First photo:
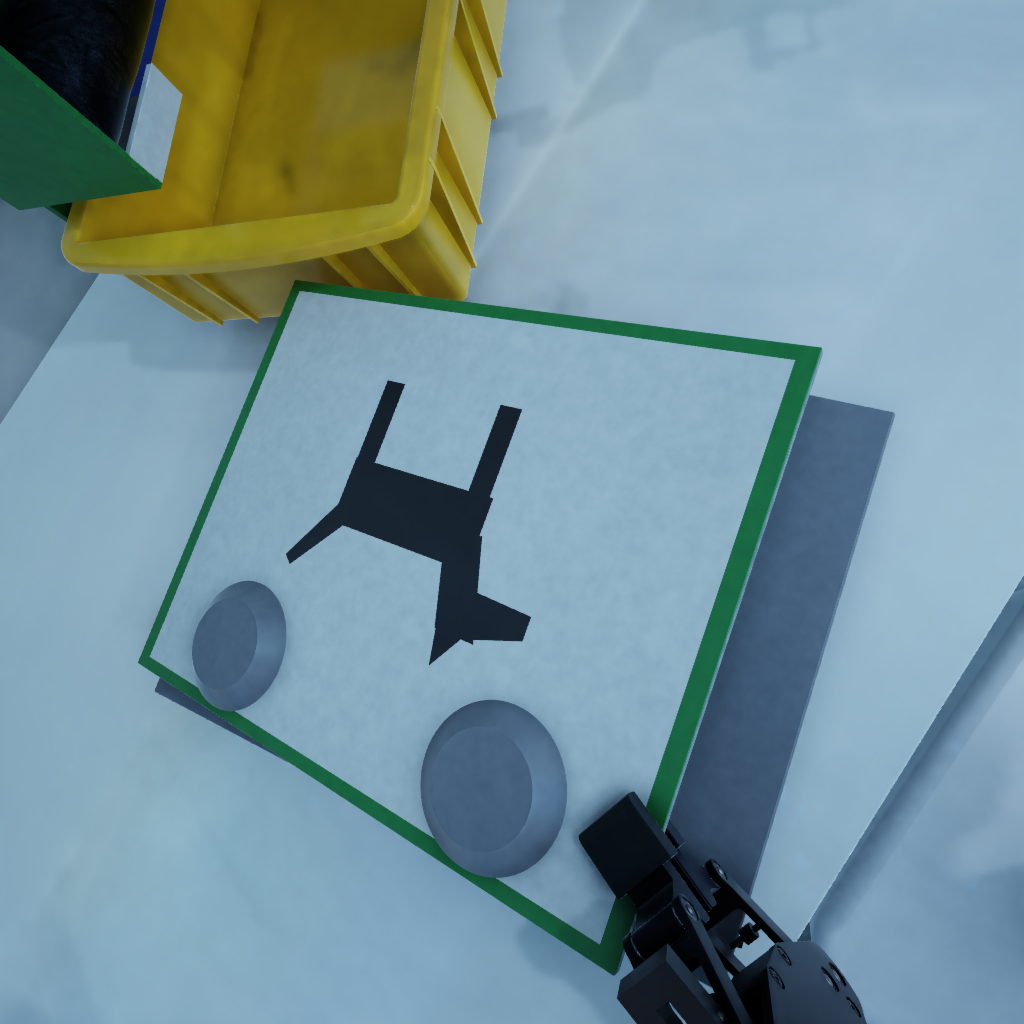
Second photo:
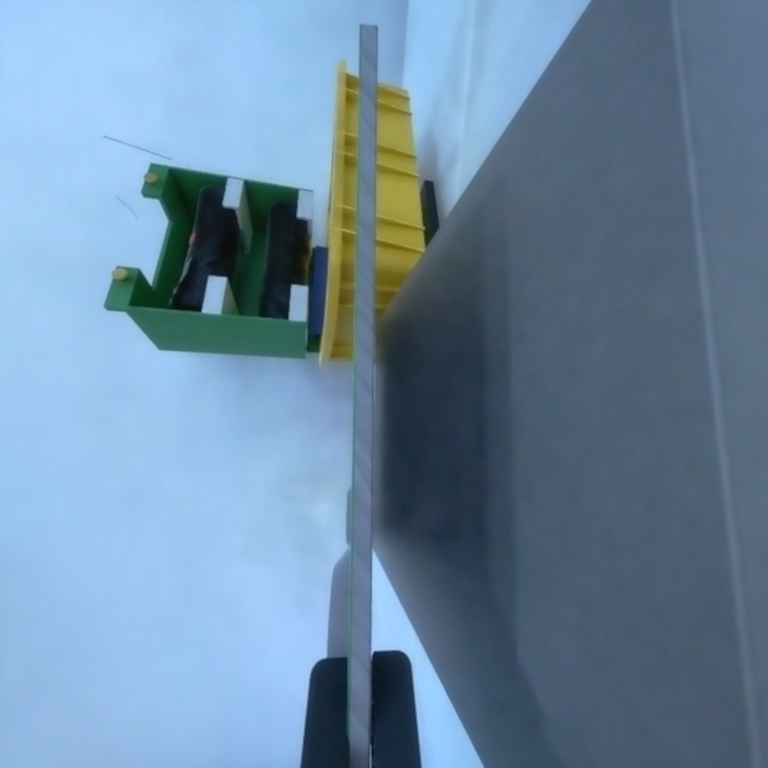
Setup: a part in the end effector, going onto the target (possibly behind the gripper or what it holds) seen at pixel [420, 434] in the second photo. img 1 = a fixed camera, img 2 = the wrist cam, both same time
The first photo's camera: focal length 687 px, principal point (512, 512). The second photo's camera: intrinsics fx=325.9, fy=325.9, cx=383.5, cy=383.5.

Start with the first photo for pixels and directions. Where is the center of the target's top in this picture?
(476, 569)
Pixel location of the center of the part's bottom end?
(418, 538)
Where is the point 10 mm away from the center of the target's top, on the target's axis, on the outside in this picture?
(466, 566)
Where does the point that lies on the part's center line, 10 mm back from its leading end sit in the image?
(402, 532)
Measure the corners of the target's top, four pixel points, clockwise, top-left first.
(315, 290), (898, 410), (722, 997), (151, 692)
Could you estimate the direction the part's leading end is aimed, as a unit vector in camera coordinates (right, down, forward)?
[0.44, 0.25, 0.86]
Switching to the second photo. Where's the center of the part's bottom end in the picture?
(365, 426)
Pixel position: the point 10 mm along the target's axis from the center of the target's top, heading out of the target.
(401, 433)
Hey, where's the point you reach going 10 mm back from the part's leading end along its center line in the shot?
(346, 426)
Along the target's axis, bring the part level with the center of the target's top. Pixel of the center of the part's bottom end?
(412, 427)
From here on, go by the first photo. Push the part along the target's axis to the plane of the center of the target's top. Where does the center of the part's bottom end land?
(447, 550)
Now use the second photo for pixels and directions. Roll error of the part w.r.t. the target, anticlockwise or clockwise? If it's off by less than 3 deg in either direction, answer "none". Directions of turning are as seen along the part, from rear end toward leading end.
none
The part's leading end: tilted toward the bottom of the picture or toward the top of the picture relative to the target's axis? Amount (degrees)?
1 deg up
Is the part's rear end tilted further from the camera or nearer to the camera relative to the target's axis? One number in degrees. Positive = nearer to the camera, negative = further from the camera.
-9
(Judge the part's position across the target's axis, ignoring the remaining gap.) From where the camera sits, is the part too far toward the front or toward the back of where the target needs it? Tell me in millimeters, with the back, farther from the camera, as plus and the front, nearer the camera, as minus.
+14.1 mm
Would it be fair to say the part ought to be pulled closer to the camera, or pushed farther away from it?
pulled
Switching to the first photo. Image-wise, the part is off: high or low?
High
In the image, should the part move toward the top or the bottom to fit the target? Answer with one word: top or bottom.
bottom
